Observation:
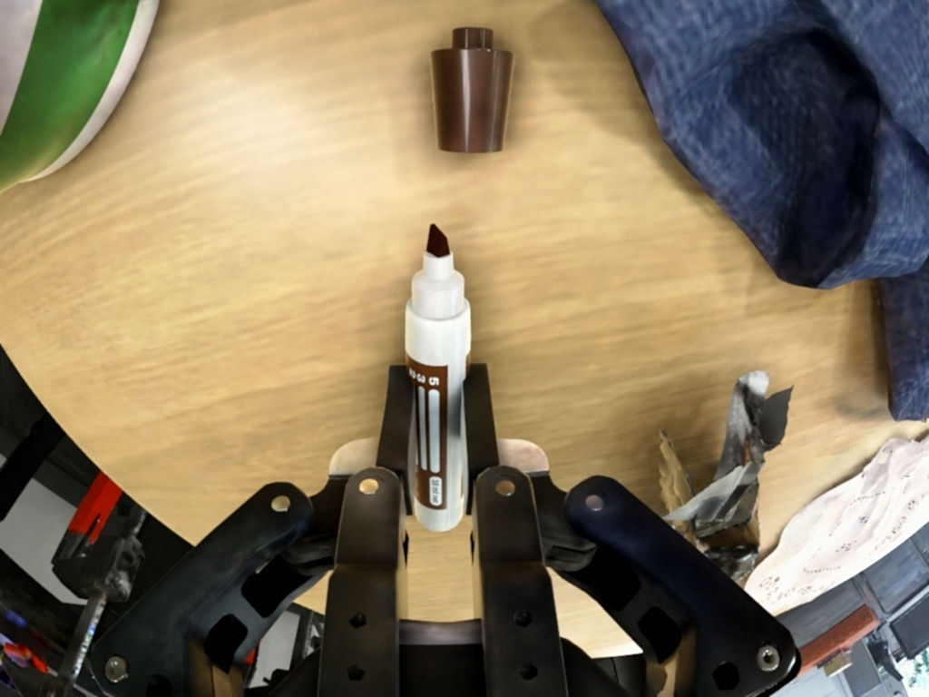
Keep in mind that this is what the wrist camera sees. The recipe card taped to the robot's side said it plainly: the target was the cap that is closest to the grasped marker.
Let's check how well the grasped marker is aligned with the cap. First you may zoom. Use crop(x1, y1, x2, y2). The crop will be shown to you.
crop(290, 110, 550, 370)
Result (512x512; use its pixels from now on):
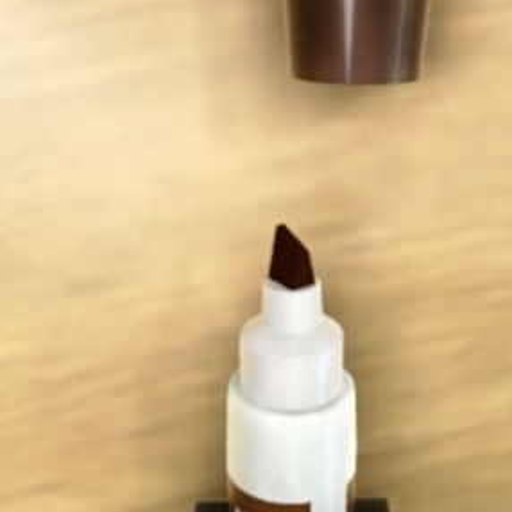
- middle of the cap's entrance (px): [355, 77]
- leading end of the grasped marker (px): [289, 228]
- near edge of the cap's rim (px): [357, 84]
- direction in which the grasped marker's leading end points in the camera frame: [0.04, -0.80, -0.60]
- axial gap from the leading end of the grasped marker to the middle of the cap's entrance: 16.5 mm
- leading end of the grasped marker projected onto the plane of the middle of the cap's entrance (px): [289, 86]
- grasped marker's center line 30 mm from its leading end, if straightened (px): [291, 453]
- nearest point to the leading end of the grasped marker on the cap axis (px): [352, 208]
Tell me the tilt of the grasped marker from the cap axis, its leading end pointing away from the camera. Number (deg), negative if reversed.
-5
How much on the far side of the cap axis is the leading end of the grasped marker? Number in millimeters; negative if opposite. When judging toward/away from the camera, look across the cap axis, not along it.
-8.9
